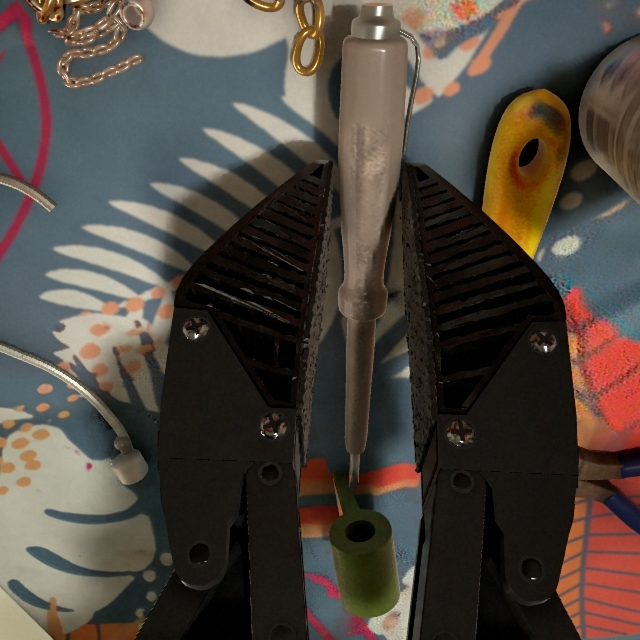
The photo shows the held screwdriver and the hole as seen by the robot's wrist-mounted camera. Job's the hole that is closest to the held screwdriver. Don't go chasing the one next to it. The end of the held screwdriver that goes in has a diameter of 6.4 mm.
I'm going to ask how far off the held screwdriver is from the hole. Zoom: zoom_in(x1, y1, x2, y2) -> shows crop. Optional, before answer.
zoom_in(250, 390, 420, 560)
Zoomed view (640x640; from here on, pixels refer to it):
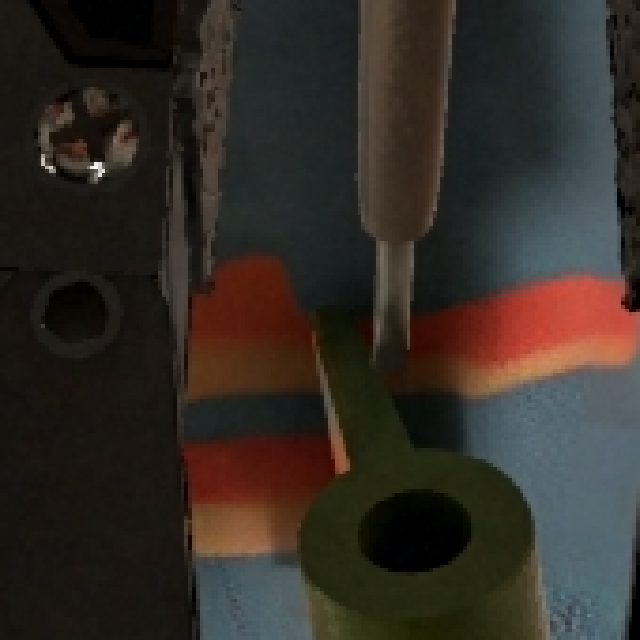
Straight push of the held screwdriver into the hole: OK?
No. Swing the held screwdriver's back end 9 deg left and 3 deg to the far side, pivoting on its leading end. Move the held screwdriver 1.7 mm to the near side. Then guide it straight in.
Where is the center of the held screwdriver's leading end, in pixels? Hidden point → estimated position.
(389, 369)
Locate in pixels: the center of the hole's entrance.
(414, 531)
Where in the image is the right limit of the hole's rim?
(471, 522)
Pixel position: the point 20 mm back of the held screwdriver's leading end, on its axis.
(399, 169)
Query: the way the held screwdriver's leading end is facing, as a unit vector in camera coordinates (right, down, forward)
[-0.01, 0.87, 0.49]
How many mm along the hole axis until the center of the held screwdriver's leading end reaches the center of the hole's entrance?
15.5 mm
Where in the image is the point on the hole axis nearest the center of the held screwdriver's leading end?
(390, 383)
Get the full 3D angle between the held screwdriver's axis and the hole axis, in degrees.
9 deg
